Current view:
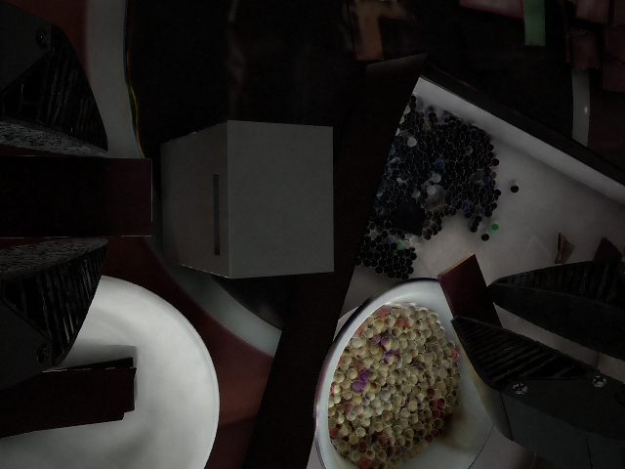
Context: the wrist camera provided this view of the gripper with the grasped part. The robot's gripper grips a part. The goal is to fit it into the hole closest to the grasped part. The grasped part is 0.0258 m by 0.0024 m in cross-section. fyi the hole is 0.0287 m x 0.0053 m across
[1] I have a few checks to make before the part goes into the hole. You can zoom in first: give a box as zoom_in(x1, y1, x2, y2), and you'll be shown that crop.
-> zoom_in(0, 30, 370, 400)
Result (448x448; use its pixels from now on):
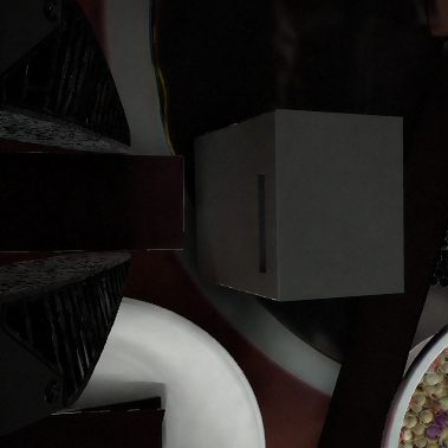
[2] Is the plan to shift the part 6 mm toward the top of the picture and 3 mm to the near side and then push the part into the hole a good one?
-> Not yet. That move goes the wrong way. Tilt the part's back end 8° to the near side, pivoting on its leading end. Turn it 3° counterclockwise, as seen from its back end. Shift the part 6 mm toward the bottom of the picture and 3 mm to the near side. Then guide it straight in.
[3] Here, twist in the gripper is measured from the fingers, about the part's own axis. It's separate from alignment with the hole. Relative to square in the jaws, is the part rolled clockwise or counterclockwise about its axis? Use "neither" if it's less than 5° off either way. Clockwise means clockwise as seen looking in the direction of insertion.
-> neither
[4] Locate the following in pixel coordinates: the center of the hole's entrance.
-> (261, 223)
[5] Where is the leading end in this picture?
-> (183, 202)
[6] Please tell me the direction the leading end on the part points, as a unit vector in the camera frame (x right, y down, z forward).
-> [0.93, -0.01, 0.37]
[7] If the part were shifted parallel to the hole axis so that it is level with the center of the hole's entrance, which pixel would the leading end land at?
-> (258, 202)
